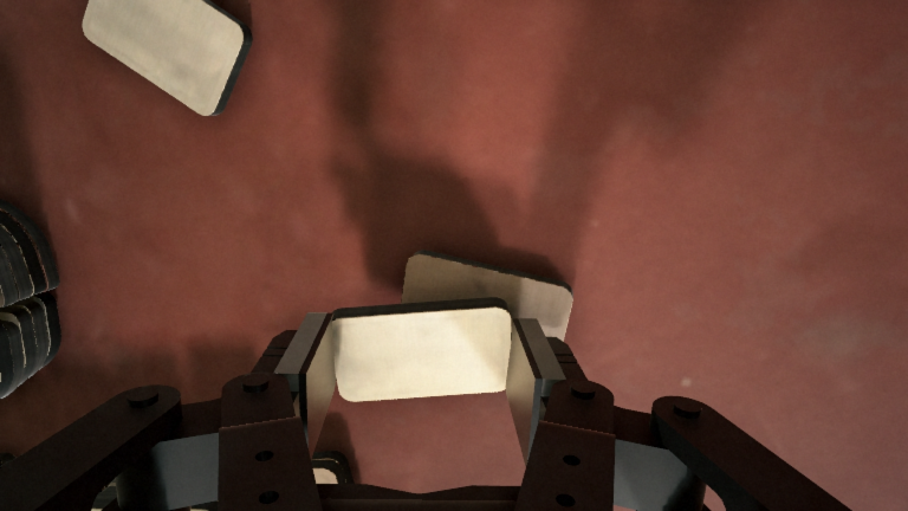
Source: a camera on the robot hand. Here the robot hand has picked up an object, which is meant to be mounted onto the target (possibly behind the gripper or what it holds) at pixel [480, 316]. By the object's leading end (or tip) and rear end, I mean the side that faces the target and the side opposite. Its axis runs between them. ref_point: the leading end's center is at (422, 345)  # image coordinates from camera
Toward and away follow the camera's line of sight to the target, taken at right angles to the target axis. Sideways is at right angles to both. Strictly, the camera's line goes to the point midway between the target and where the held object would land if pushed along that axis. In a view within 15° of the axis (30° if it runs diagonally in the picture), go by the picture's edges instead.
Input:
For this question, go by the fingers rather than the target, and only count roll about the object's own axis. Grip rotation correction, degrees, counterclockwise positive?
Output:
-7°
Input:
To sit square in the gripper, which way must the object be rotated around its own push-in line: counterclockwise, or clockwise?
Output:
It must be rotated clockwise, by 7 degrees.
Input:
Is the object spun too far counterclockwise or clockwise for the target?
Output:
Counterclockwise
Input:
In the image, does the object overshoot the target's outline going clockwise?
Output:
No.
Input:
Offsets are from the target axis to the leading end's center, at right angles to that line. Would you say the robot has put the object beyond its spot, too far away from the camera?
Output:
Yes
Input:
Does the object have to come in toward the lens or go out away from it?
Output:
in
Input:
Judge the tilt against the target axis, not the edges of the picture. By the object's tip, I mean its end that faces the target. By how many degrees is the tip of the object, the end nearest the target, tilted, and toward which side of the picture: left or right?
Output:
20° to the left
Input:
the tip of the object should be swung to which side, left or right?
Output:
right
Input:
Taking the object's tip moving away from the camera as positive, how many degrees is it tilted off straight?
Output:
-6°
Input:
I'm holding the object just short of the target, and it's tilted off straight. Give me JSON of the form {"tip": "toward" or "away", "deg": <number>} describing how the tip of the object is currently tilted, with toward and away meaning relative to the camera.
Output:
{"tip": "toward", "deg": 6}
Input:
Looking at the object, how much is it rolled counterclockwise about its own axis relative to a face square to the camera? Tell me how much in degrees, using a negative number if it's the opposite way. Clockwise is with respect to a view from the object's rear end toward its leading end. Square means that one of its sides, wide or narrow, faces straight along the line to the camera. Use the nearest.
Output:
7
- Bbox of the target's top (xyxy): [394, 250, 576, 383]
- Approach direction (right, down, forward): [0.23, -0.26, 0.94]
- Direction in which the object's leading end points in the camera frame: [-0.03, -0.50, 0.87]
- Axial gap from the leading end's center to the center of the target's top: 11.5 mm
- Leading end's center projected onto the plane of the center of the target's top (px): (433, 329)
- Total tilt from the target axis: 21°
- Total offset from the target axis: 14.9 mm
